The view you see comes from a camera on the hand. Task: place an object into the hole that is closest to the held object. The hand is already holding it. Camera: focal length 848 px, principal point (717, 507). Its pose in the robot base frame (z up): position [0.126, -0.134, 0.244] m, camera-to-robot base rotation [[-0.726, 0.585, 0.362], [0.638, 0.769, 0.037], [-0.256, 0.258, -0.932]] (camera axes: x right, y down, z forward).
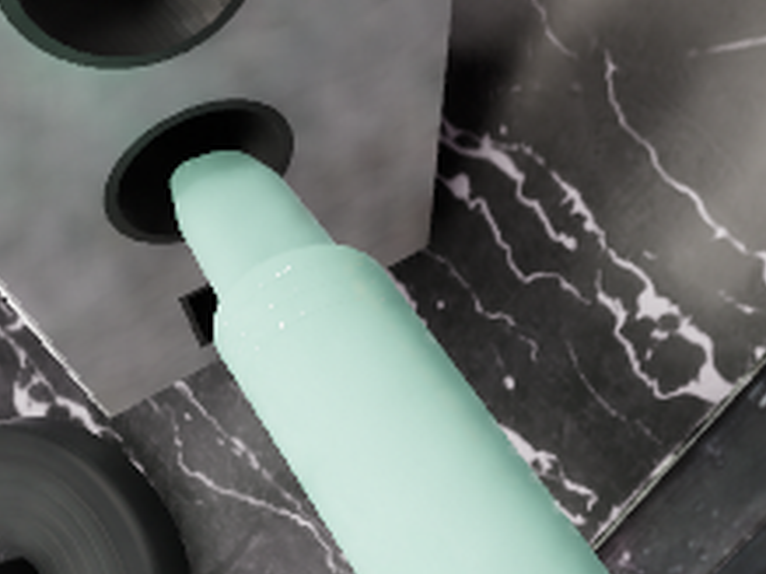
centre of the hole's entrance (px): (205, 175)
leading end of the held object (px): (215, 181)
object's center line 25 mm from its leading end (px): (277, 271)
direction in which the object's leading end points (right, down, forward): [-0.60, -0.76, 0.25]
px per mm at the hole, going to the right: 5.2
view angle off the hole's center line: 58°
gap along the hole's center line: 6.2 mm
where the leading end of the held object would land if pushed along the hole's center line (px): (194, 156)
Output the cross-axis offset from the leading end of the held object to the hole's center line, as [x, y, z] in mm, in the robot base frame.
[4.4, 0.0, -5.2]
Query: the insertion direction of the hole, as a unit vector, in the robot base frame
[0.00, -1.00, 0.00]
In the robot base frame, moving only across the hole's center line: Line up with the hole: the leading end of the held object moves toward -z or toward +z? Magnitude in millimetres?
5.2 mm -z
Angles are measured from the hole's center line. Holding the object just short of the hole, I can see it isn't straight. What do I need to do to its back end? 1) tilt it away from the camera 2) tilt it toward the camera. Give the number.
1
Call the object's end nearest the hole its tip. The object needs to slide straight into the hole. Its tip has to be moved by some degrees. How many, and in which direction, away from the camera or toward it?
16 degrees, toward the camera.
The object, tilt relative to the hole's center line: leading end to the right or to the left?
right
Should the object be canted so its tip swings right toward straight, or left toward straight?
Left
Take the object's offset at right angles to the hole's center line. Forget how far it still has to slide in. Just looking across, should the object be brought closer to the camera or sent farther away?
farther away
